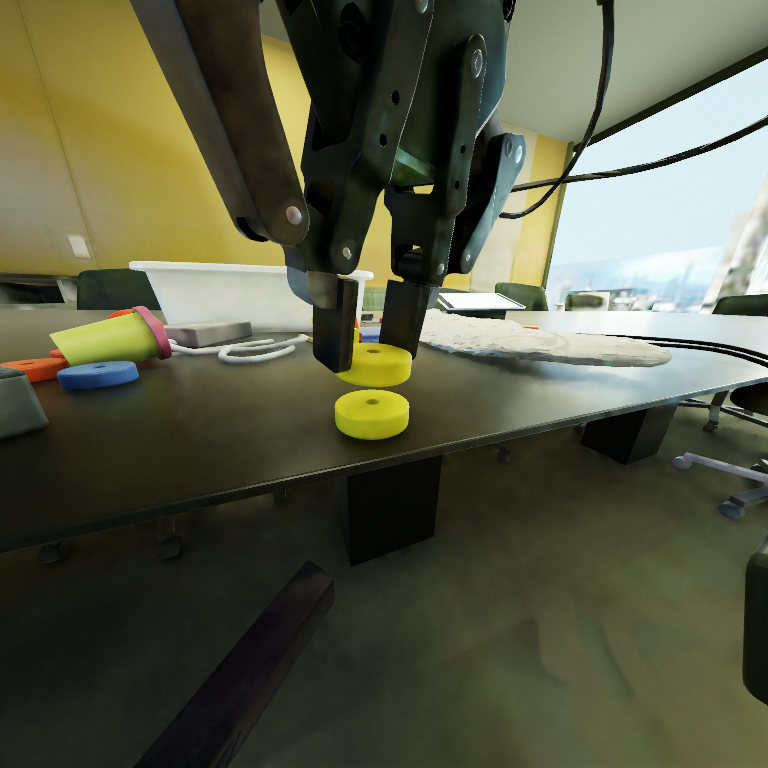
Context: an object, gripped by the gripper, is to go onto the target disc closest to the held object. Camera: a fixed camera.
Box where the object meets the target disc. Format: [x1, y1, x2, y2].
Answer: [310, 320, 430, 440]
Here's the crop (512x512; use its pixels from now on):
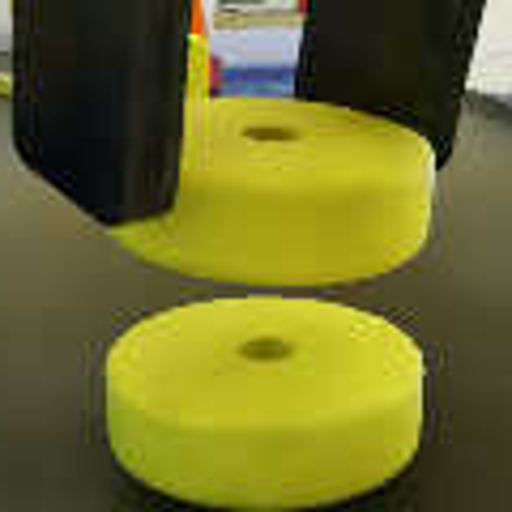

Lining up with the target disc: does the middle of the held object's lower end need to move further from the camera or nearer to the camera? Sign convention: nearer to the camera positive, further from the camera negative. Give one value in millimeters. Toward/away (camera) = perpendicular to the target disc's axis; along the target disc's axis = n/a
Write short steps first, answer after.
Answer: Leading end at x=266, y=226, target disc at x=265, y=348
Gap along the axis ≈ 13.7 mm
Pushed straight on, it lands at x=265, y=338
Its miss has a component of 9.8 px further from the camera
Scale that way ≈ 3.33 px/mm
Offset = 9.8 / 3.33 = 2.9 mm
=> 2.9

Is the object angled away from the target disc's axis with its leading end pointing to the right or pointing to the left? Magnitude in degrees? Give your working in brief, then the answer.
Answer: Leading end at x=266, y=226
10 mm back along its center line: x=271, y=141
If it were straight, that would be at x=266, y=139
The difference has a component of 4.6 px to the right
At about 9.09 px/mm, that's 4.6 / 9.09 = 0.5 mm
Its back end leans asin(0.5 / 10) = 3° that way, so its leading end points to the left
=> Left, 3°

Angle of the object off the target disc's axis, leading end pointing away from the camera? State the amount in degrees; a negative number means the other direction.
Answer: 3

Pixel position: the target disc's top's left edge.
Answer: x=107, y=348

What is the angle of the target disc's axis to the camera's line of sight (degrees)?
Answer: 67°

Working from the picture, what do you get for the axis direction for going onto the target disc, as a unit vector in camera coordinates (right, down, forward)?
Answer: [-0.02, 0.95, 0.32]

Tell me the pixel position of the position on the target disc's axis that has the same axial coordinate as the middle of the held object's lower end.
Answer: x=266, y=234
